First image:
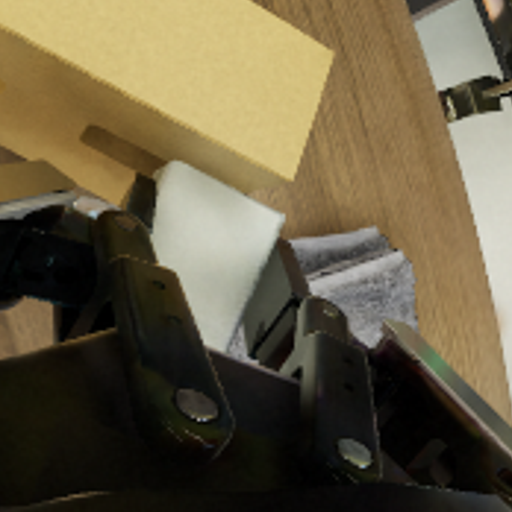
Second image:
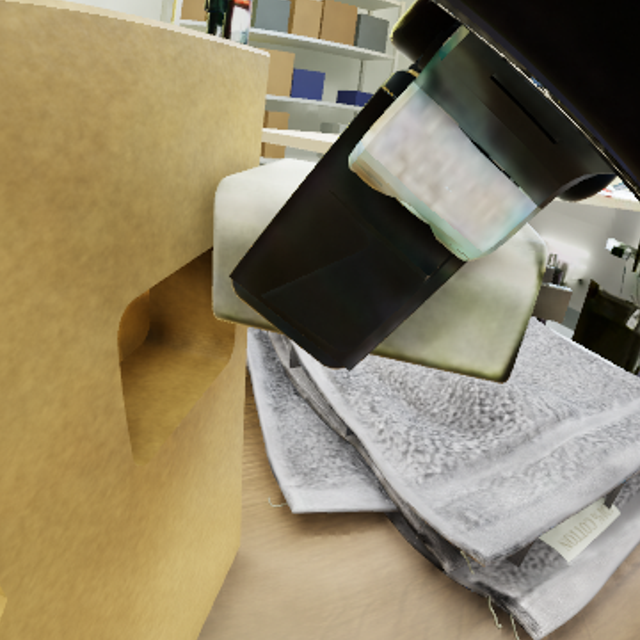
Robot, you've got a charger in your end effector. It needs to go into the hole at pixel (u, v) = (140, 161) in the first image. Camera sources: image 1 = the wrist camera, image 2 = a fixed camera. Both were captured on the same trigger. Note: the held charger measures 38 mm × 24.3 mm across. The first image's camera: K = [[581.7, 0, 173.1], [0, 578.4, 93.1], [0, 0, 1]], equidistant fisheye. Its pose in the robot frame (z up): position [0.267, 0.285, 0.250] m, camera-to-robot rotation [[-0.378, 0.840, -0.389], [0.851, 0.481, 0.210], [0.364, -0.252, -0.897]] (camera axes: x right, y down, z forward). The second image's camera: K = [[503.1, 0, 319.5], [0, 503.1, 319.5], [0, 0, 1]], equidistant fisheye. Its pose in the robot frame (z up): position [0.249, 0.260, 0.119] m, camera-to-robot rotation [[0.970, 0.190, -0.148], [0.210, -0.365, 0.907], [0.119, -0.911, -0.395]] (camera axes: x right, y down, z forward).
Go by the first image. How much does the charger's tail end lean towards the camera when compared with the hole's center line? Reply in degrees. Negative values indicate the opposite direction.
-1

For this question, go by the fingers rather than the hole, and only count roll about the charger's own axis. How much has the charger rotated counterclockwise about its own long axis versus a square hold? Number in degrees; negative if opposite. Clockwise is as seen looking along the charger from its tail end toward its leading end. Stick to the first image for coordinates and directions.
-7

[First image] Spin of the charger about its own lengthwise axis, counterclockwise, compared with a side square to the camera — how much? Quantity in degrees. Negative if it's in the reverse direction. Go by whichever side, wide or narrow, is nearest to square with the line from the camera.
-20

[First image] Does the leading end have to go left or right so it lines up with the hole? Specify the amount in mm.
25 mm left

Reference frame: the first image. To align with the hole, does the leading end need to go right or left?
Left

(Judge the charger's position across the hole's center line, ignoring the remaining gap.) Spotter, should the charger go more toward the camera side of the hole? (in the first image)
No

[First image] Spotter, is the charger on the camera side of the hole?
Yes
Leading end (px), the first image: (219, 190)
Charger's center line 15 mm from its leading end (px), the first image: (200, 236)
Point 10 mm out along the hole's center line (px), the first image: (127, 190)
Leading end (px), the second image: (247, 229)
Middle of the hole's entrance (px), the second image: (191, 340)
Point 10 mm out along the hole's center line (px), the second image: (252, 353)
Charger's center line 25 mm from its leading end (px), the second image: (381, 255)
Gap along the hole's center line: 0 mm
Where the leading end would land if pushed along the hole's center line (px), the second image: (246, 229)
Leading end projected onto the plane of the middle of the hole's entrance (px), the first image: (219, 189)
